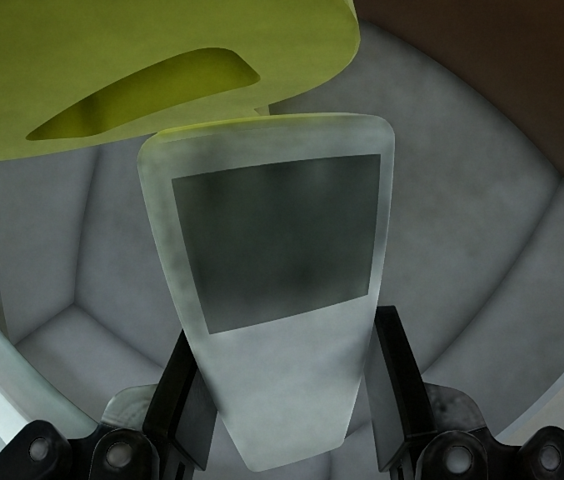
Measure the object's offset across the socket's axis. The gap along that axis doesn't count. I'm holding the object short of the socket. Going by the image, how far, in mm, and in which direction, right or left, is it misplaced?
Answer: 23.3 mm, right

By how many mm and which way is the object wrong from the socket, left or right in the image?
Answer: 23.3 mm right

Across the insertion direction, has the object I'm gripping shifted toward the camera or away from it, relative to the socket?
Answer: It has shifted toward the camera.

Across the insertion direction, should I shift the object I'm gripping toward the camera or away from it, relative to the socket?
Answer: I should shift it away from the camera.

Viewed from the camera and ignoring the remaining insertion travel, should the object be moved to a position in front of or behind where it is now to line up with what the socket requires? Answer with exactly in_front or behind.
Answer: behind

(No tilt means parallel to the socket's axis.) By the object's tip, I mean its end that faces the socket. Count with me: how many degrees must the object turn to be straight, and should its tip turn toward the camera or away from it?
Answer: 12 degrees, away from the camera.
